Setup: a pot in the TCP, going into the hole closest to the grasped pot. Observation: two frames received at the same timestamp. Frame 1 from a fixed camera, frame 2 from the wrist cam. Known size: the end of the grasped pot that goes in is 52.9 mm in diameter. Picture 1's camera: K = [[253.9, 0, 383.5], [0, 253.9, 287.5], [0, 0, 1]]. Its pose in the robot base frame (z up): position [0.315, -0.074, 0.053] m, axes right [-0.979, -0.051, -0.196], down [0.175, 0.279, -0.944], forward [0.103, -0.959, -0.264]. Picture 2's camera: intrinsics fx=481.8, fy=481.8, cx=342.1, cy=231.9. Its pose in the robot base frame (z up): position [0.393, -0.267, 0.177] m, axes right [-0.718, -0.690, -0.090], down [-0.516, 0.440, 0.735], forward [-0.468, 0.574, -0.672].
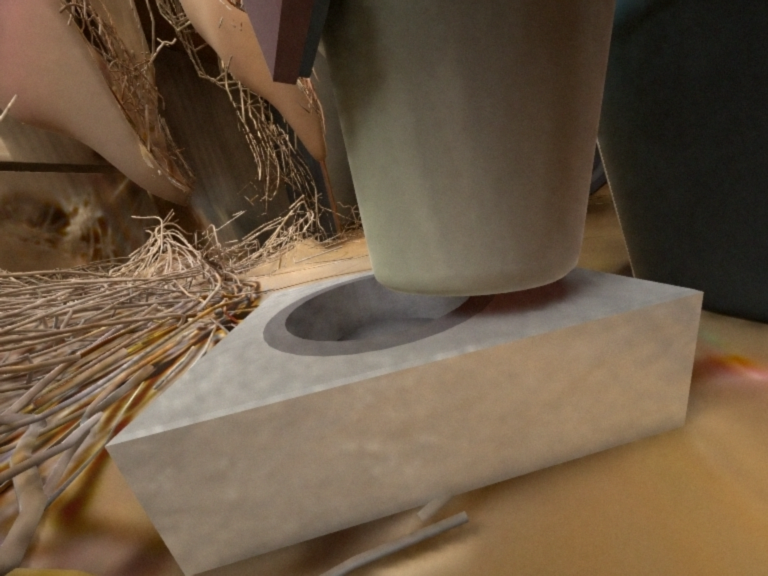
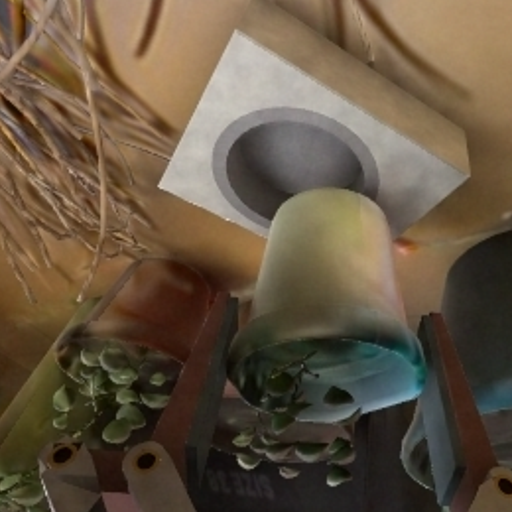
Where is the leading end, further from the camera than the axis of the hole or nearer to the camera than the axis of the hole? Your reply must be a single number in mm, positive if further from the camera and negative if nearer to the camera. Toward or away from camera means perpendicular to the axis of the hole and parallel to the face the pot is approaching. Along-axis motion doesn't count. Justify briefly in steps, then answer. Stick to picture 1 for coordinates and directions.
Picture 1: leading end at (464, 273), hole at (378, 295)
Picture 2: leading end at (330, 226), hole at (295, 179)
Let g be the gap along the axis, d the offset away from picture 1's camera, and s the offset to the right in picture 1
s ≈ 26.1 mm
In picture 1 it looks 1.0 mm out along the axis: 0.96 g + 0.28 d - 0.05 s = 1.0
In picture 2 it looks 16.0 mm out along the axis: 0.68 g - 0.62 d + 0.39 s = 16.0
Solving: g = 3.9 mm, d = -5.1 mm
So: -5.1
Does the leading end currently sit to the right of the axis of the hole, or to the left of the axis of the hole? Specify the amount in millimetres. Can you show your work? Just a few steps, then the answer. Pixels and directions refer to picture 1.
Leading end at (464, 273), hole at (378, 295)
Gap along the axis ≈ 3.9 mm
Pushed straight in, it lands at (466, 286)
Its miss has a component of 88.1 px to the right
Scale that way ≈ 3.38 px/mm
Offset = 88.1 / 3.38 = 26.1 mm
So: 26.1 mm right
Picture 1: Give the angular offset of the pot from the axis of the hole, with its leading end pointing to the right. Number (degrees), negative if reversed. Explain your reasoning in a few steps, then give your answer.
Leading end at (464, 273)
50 mm back along its center line: (452, 64)
If it were straight, that would be at (439, 60)
The difference has a component of 15.1 px to the right
At about 4.56 px/mm, that's 15.1 / 4.56 = 3.3 mm
Its back end leans asin(3.3 / 50) = 4° that way, so its leading end points to the left
So: -4
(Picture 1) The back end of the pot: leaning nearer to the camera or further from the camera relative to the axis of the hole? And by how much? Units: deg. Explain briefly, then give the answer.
If it were straight, the pot would be seen about 75° from end-on
It's seen about 79° from end-on
Its back end leans 79 - 75 = 4° further from the camera, so its leading end points nearer to the camera
So: 4° further
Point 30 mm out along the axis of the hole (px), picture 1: (356, 196)
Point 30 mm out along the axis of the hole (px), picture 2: (282, 233)
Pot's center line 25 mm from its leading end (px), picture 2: (329, 272)
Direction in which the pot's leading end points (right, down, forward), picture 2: [0.00, -0.74, 0.67]
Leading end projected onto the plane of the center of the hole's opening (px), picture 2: (331, 219)
